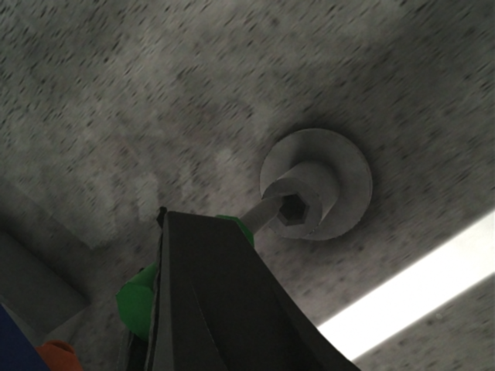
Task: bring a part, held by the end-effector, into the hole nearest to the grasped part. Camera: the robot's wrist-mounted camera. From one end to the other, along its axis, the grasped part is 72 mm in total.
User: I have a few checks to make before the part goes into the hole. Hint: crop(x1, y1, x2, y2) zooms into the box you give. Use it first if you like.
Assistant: crop(220, 130, 340, 250)
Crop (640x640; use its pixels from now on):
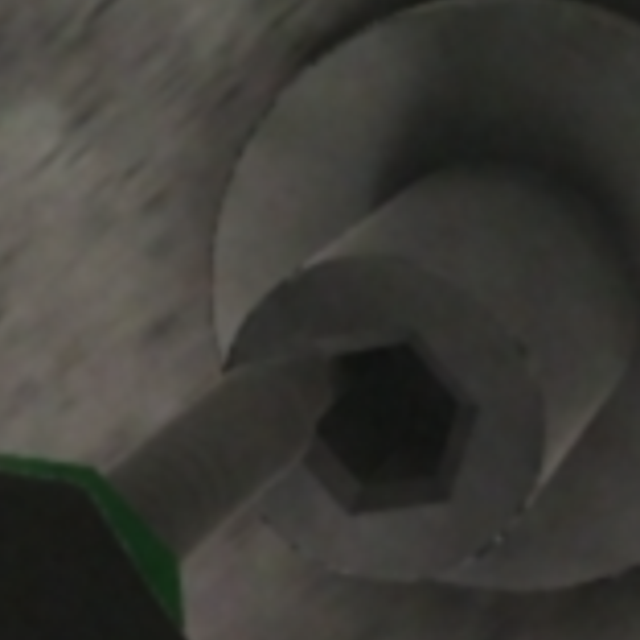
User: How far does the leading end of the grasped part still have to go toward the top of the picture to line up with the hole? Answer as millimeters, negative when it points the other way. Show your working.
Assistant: Leading end at [311, 374], hole at [378, 421]
Gap along the axis ≈ 4.2 mm
Pushed straight in, it lands at [329, 358]
Its miss has a component of 57.6 px toward the top of the picture
Scale that way ≈ 14.87 px/mm
Offset = 57.6 / 14.87 = 3.9 mm
Answer: -3.9
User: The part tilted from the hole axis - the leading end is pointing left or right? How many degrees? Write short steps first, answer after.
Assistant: Leading end at [311, 374]
20 mm back along its center line: [162, 502]
If it were straight, that would be at [213, 460]
The difference has a component of 54.2 px left
At about 16.44 px/mm, that's 54.2 / 16.44 = 3.3 mm
Its tail end leans asin(3.3 / 20) = 9° that way, so its leading end points right
Answer: 9° right
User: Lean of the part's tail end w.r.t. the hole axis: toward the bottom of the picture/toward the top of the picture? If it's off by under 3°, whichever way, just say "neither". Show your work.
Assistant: Leading end at [311, 374]
20 mm back along its center line: [162, 502]
If it were straight, that would be at [213, 460]
The difference has a component of 49.8 px toward the bottom of the picture
At about 16.63 px/mm, that's 49.8 / 16.63 = 3.0 mm
Its tail end leans asin(3.0 / 20) = 9° that way, so its leading end points toward the top of the picture
Answer: Down
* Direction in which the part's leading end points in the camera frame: [0.48, -0.35, 0.80]
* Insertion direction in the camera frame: [0.33, -0.22, 0.92]
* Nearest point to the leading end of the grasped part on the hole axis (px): [362, 438]
